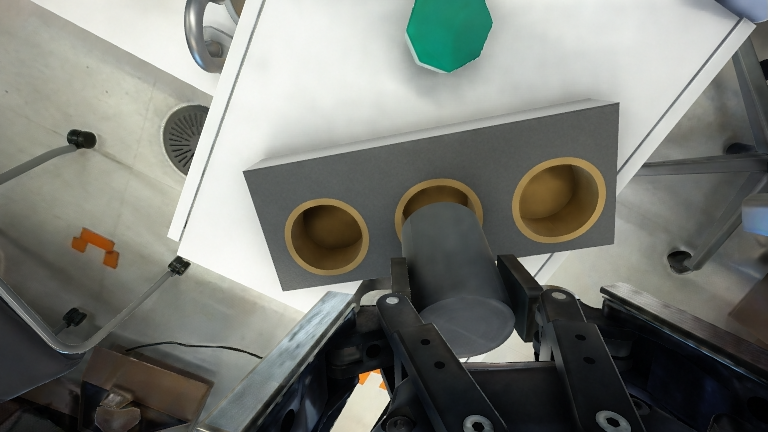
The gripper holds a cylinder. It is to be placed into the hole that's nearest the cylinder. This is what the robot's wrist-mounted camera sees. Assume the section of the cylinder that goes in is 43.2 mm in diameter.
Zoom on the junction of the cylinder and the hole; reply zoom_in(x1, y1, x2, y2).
zoom_in(320, 120, 550, 350)
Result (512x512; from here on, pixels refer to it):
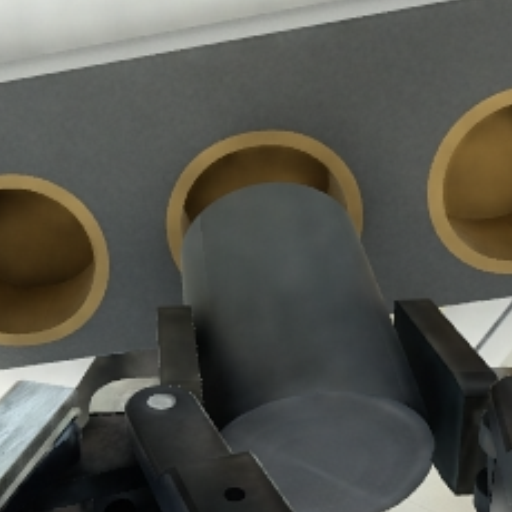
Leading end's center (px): (267, 251)
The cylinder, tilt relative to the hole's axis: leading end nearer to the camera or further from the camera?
Nearer
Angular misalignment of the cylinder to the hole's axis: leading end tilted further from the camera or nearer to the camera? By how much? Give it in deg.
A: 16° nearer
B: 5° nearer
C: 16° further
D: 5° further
A
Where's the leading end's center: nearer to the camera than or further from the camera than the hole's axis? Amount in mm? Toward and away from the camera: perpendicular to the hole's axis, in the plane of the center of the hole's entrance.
1 mm nearer
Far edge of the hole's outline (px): (282, 297)
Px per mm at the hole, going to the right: 3.8
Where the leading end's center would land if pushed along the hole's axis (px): (260, 223)
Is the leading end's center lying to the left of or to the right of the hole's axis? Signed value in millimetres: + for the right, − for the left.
-1
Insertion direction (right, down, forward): [0.04, -0.36, 0.93]
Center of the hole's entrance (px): (264, 225)
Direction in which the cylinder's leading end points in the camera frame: [-0.02, -0.61, 0.80]
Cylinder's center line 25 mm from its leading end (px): (284, 325)
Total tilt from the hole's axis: 16°
